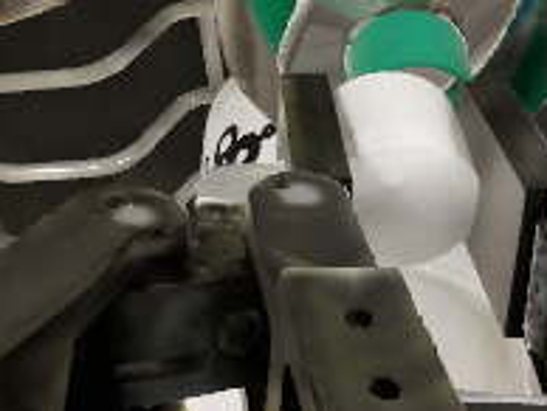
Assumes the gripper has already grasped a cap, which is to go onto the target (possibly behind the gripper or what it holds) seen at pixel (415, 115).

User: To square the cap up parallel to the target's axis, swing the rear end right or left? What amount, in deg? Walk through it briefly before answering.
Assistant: Leading end at [382, 134]
10 mm back along its center line: [392, 173]
If it were straight, that would be at [387, 175]
The difference has a component of 5.6 px right
At about 6.81 px/mm, that's 5.6 / 6.81 = 0.8 mm
Its rear end leans asin(0.8 / 10) = 5° that way, so its leading end points left
Final answer: Left, 5°

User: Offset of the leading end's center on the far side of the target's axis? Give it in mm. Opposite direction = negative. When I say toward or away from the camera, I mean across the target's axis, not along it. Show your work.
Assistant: Leading end at [382, 134], target at [415, 115]
Gap along the axis ≈ 3.4 mm
Pushed straight on, it lands at [381, 122]
Its miss has a component of 2.4 px away from the camera
Scale that way ≈ 5.12 px/mm
Offset = 2.4 / 5.12 = 0.5 mm
Final answer: 0.5

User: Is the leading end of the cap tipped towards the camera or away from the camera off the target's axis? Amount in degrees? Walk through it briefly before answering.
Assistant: If it were straight, the cap would be seen about 37° from end-on
It's seen about 36° from end-on
Its rear end leans 37 - 36 = 1° towards the camera, so its leading end points away from the camera
Final answer: Away, 1°

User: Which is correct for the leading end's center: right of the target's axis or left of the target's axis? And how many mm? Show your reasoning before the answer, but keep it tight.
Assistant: Leading end at [382, 134], target at [415, 115]
Gap along the axis ≈ 3.4 mm
Pushed straight on, it lands at [381, 122]
Its miss has a component of 34.7 px left
Scale that way ≈ 6.39 px/mm
Offset = 34.7 / 6.39 = 5.4 mm
Final answer: Left, 5.4 mm

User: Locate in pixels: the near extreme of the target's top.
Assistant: [408, 62]

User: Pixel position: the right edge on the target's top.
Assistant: [481, 107]

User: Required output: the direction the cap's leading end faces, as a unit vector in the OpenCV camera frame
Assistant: [-0.02, -0.49, 0.87]

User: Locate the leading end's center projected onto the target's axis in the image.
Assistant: [417, 128]
